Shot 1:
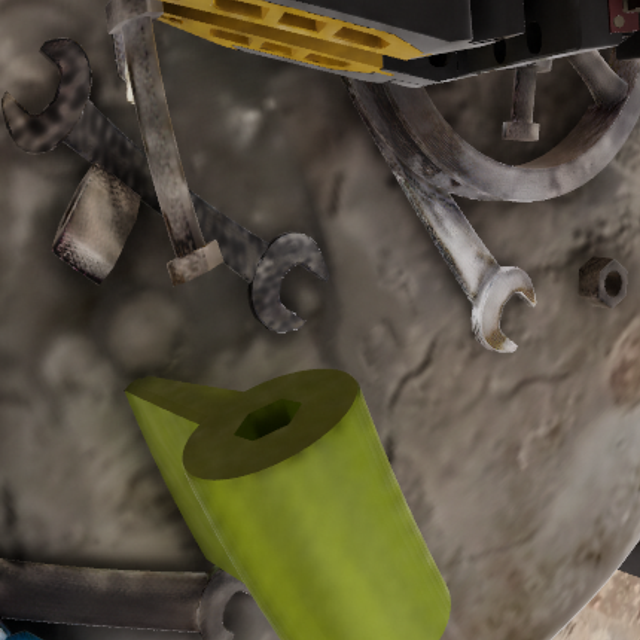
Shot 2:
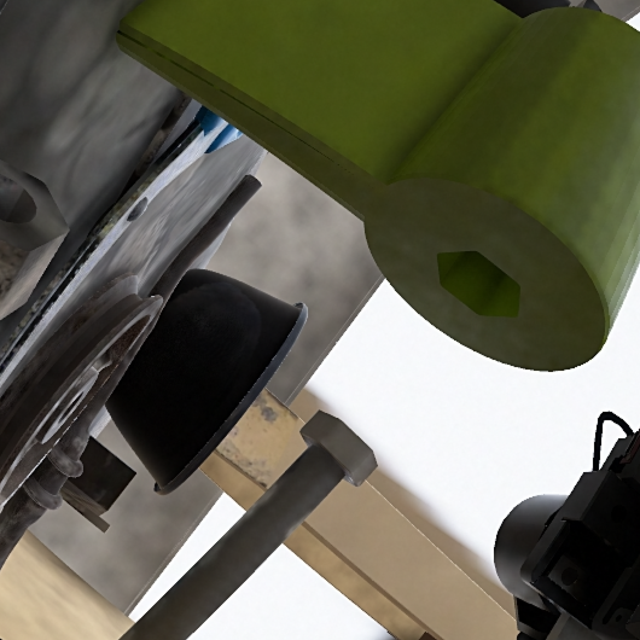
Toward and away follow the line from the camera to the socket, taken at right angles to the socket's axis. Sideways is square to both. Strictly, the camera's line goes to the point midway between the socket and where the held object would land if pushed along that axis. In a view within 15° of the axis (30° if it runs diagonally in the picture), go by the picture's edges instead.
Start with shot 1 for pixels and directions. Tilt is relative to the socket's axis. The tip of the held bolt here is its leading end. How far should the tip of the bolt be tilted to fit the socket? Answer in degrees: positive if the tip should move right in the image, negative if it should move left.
-4°
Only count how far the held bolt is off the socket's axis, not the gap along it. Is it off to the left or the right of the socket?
left
